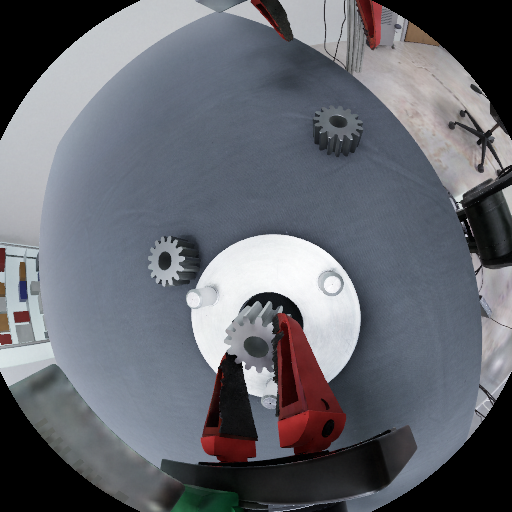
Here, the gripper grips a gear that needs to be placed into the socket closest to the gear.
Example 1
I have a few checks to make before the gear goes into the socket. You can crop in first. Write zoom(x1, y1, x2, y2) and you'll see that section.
zoom(240, 280, 360, 400)
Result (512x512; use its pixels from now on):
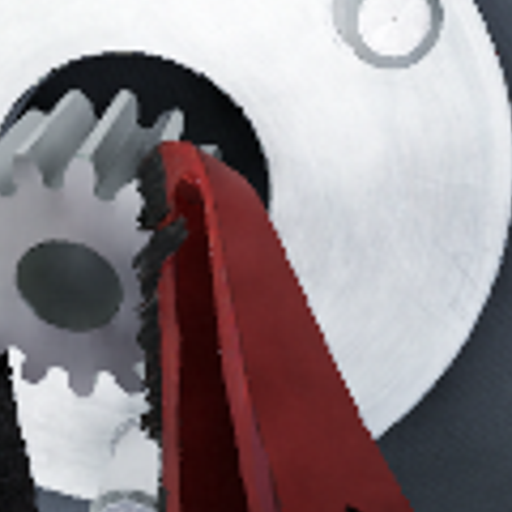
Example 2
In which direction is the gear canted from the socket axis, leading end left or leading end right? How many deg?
2° right
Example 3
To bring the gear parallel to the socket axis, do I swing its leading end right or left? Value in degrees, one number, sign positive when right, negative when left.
-2
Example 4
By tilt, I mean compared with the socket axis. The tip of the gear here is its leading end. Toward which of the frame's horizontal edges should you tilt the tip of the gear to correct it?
Toward the bottom edge
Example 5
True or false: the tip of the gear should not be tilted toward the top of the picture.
True
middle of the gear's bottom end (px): (112, 206)
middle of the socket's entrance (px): (125, 193)
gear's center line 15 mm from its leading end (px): (87, 251)
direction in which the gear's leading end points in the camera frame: [0.29, -0.12, 0.95]
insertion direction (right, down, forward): [0.26, 0.08, 0.96]
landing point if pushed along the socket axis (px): (123, 192)
